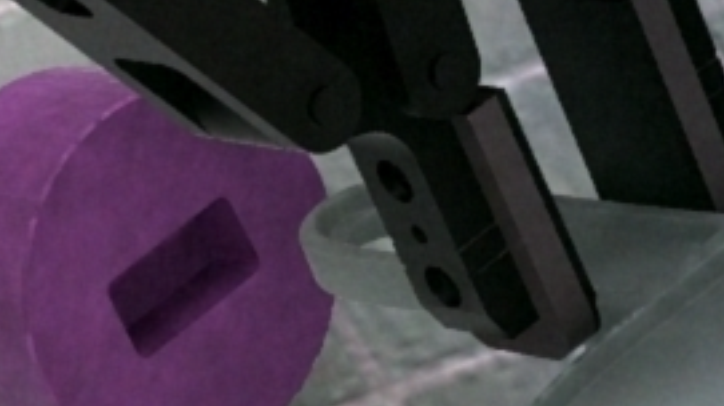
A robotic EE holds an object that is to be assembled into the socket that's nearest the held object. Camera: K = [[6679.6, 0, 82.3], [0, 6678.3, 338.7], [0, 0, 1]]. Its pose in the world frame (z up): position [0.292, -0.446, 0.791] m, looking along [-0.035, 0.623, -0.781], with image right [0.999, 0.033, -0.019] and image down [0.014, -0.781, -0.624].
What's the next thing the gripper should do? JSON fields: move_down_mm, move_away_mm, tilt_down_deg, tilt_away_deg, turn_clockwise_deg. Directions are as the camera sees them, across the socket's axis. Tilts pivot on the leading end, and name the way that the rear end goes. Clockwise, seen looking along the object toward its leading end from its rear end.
{"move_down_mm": 10.0, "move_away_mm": 3.1, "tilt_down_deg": 0, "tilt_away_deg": 0, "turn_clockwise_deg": -1}

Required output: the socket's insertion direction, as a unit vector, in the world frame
[-0.60, 0.57, -0.56]

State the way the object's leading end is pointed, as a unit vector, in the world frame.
[-0.61, 0.58, -0.55]

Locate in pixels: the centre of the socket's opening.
[184, 276]

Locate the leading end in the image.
[327, 227]

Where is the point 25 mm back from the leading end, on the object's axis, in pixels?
[440, 246]

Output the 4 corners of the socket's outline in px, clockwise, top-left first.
[104, 286], [226, 190], [263, 267], [141, 363]

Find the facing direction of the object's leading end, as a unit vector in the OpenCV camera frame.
[-0.58, -0.12, 0.81]

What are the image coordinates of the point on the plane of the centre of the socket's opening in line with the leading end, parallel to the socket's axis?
[178, 203]

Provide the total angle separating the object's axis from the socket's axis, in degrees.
0
